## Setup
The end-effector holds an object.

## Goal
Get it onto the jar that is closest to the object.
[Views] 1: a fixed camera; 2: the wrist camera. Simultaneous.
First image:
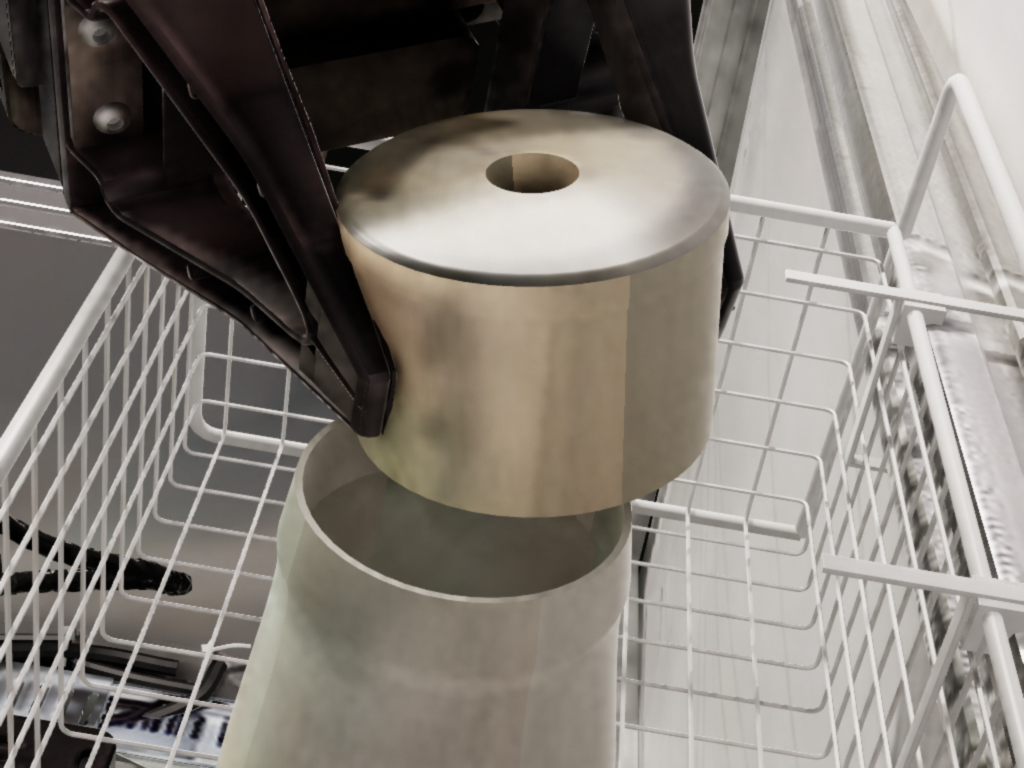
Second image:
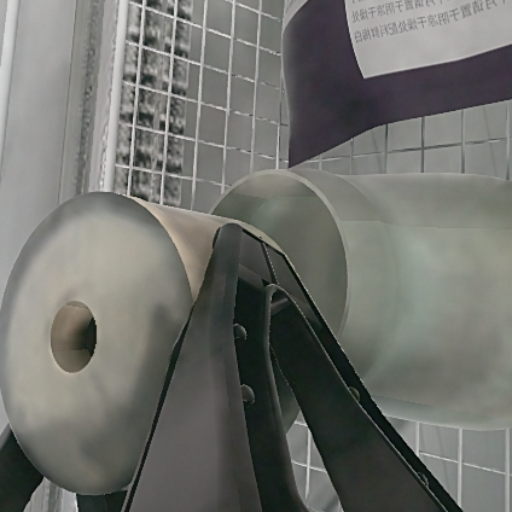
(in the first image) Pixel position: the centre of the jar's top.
(466, 489)
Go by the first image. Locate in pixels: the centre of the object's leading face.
(533, 409)
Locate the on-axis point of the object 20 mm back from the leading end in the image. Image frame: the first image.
(532, 283)
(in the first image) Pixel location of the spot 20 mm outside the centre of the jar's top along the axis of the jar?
(488, 365)
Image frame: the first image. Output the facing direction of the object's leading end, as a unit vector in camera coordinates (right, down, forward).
[0.01, 0.84, 0.54]
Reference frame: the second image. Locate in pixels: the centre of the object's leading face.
(208, 339)
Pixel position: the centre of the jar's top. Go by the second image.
(260, 280)
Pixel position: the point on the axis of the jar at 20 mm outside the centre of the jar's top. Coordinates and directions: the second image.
(183, 273)
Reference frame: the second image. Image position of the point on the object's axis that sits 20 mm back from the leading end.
(139, 337)
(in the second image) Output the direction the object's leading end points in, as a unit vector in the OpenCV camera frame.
[0.68, 0.18, 0.72]
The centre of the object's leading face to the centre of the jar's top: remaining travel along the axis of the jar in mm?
7 mm
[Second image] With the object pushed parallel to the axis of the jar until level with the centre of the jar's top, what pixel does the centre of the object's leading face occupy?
(232, 339)
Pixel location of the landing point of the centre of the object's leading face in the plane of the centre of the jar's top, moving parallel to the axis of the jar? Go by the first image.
(525, 446)
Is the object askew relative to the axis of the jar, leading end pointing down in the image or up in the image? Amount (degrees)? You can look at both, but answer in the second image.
0 degrees
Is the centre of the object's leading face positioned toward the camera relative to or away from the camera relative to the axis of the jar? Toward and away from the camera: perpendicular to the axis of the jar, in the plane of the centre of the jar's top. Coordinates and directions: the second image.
away
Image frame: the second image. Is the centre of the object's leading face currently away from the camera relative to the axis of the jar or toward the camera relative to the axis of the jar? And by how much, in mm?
8 mm away
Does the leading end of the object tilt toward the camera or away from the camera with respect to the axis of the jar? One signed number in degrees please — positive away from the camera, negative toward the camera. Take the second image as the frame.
10
